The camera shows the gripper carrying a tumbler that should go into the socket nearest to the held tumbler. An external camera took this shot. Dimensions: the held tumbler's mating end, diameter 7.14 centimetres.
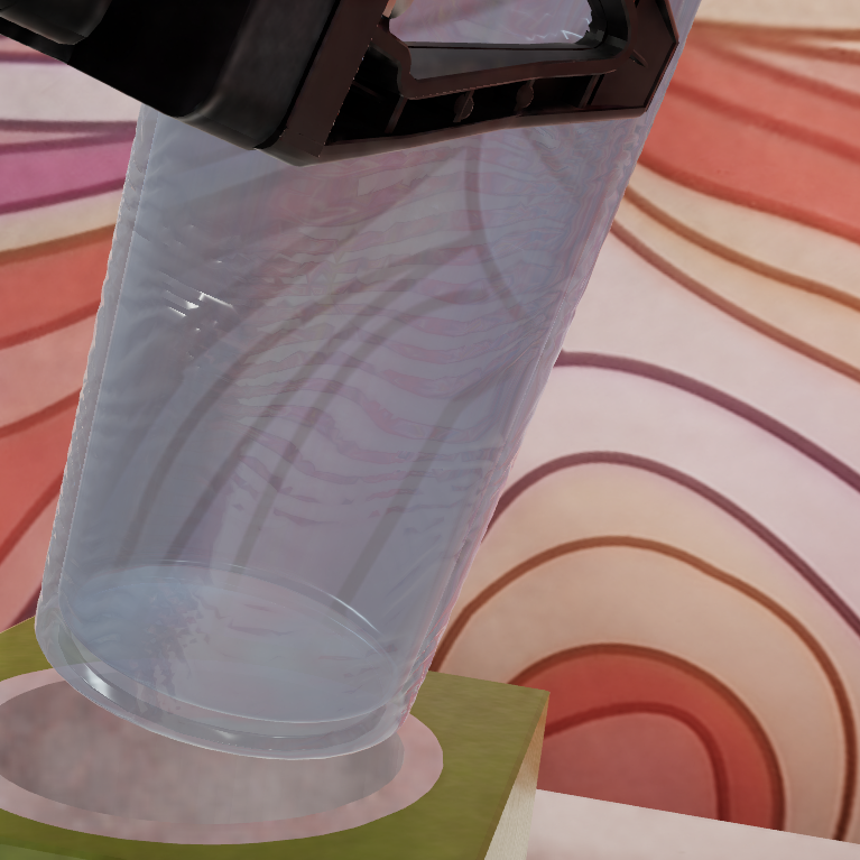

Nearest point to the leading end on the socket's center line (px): (208, 661)
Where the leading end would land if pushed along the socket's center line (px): (220, 736)

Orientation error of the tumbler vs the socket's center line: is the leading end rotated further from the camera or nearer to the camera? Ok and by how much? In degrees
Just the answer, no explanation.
Further, 8°

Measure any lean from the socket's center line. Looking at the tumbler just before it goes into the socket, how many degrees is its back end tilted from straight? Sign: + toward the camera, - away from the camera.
+8°
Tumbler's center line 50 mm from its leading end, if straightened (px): (260, 387)

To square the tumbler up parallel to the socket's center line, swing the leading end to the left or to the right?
Right

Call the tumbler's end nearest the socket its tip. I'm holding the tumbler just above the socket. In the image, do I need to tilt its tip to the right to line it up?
Yes
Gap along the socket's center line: 14.0 mm
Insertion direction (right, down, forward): [-0.14, 0.98, 0.12]
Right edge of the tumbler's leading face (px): (408, 701)
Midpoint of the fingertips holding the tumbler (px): (457, 3)

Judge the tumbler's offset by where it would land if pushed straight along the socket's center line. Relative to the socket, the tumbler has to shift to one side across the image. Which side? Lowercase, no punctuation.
left

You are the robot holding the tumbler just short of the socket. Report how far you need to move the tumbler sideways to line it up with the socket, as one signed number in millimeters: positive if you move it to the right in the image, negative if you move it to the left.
-3.6 mm
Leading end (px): (229, 662)
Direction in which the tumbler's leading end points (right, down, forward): [-0.32, 0.92, 0.21]
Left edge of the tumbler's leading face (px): (36, 620)
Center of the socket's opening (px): (199, 736)
